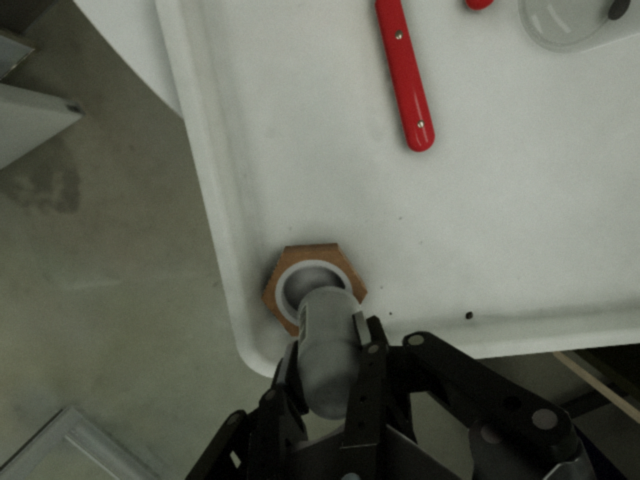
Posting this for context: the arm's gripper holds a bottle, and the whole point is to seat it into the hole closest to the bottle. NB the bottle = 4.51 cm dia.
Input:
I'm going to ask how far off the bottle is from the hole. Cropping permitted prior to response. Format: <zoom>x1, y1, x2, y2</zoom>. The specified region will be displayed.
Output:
<zoom>230, 250, 430, 450</zoom>
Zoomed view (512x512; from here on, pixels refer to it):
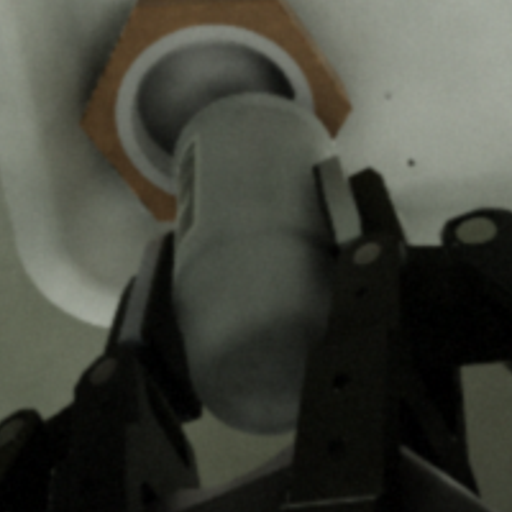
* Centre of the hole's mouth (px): (214, 117)
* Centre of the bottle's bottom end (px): (254, 166)
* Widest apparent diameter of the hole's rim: 167 px
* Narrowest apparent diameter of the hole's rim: 150 px
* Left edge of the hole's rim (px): (131, 117)
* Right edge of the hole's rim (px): (298, 117)
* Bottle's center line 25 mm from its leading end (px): (258, 220)
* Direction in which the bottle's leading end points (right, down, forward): [0.00, -0.26, 0.97]
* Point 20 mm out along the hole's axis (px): (212, 156)
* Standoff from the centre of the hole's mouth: 3 mm
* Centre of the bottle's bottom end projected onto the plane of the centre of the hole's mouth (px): (254, 160)

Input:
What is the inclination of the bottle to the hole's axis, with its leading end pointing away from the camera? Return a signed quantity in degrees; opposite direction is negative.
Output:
1

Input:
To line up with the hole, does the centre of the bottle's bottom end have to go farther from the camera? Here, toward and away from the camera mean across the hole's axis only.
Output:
No

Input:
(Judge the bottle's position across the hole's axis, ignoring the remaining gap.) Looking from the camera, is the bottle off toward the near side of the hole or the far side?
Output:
Far side

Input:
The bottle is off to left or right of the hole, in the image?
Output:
Right

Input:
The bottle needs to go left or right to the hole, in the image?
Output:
Left
